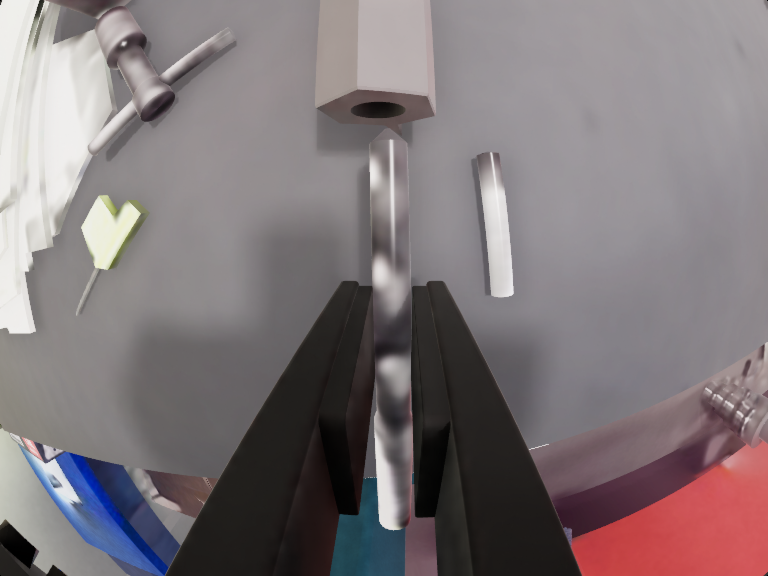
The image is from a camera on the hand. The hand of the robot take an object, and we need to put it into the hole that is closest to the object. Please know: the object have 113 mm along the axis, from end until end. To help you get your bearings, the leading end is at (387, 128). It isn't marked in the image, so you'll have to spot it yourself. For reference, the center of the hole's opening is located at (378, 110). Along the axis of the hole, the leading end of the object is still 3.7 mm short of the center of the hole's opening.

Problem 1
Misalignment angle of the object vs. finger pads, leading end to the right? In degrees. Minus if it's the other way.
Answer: -0.7
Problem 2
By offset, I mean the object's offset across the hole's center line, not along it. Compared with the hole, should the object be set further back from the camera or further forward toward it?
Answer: Further forward
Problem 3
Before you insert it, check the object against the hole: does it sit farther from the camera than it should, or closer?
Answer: Farther
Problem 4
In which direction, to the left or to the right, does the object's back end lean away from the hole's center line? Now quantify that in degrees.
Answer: Right, 0.9 degrees
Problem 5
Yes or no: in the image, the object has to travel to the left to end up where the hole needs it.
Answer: Yes
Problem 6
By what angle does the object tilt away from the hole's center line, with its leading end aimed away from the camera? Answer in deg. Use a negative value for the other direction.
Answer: 0.1
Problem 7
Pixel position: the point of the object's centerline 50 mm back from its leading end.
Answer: (392, 354)
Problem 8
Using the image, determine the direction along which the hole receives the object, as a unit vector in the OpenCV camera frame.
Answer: [-0.01, -0.98, -0.21]
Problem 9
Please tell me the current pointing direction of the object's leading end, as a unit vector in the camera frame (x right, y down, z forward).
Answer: [-0.02, -0.98, -0.21]
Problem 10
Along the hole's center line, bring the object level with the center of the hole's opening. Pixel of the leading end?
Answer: (387, 112)
